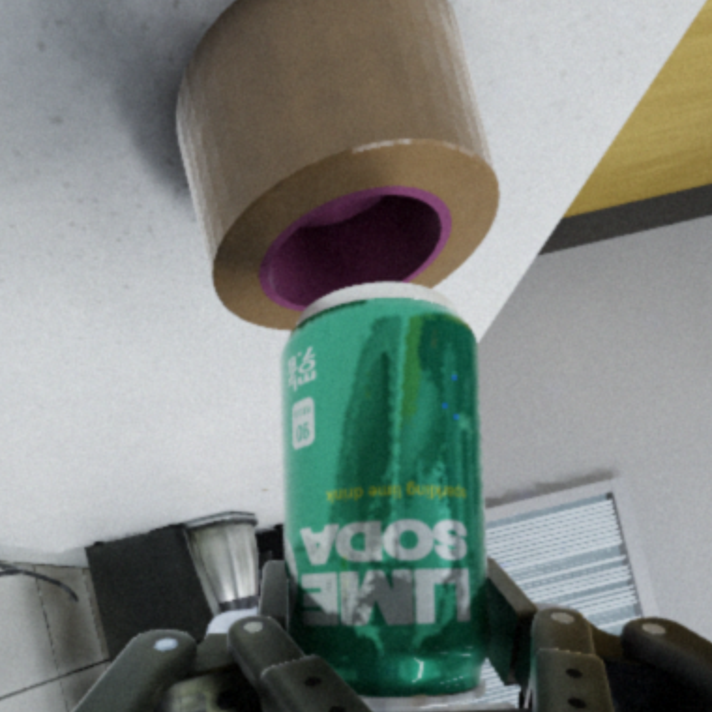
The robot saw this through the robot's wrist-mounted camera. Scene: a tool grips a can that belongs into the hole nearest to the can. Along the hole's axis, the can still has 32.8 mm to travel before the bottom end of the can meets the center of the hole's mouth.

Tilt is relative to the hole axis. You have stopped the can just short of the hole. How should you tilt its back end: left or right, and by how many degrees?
Right, 11°
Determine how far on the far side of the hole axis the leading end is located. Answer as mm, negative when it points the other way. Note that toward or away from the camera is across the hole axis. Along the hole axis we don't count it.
-21.8
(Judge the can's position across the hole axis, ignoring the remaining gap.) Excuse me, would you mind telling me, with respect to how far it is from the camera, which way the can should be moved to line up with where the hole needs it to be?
Farther from the camera
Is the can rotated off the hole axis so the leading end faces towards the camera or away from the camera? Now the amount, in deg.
away, 4°
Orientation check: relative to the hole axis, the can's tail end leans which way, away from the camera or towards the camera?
towards
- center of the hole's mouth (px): (354,259)
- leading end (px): (375,326)
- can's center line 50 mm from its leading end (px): (381,495)
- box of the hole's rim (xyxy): [268, 194, 441, 307]
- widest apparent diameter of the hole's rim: 182 px
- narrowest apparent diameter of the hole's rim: 97 px
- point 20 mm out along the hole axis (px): (368,317)
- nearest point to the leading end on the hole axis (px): (377,354)
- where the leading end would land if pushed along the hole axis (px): (349,218)
